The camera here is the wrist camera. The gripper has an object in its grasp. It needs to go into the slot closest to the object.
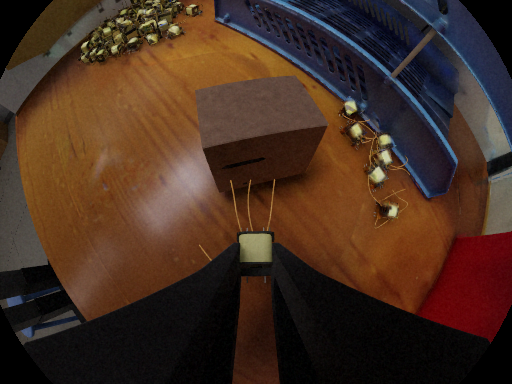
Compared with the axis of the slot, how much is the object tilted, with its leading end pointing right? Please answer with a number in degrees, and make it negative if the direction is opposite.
13
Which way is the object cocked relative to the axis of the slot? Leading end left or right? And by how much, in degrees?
13 deg right
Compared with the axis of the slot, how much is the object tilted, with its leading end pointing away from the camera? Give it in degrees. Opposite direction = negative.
10
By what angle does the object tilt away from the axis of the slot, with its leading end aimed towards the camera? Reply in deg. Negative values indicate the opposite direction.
-10
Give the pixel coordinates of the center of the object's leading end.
[252, 179]
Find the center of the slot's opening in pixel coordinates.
[243, 163]
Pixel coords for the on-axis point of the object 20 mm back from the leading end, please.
[252, 216]
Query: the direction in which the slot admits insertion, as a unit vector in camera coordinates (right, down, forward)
[-0.26, -0.89, 0.38]
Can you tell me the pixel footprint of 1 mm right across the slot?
1.9
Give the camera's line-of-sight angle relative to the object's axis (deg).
55
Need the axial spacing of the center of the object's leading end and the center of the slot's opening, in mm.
10.7
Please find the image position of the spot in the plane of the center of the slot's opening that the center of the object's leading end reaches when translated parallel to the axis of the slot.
[247, 162]
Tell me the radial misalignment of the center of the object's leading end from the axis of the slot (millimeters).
2.0
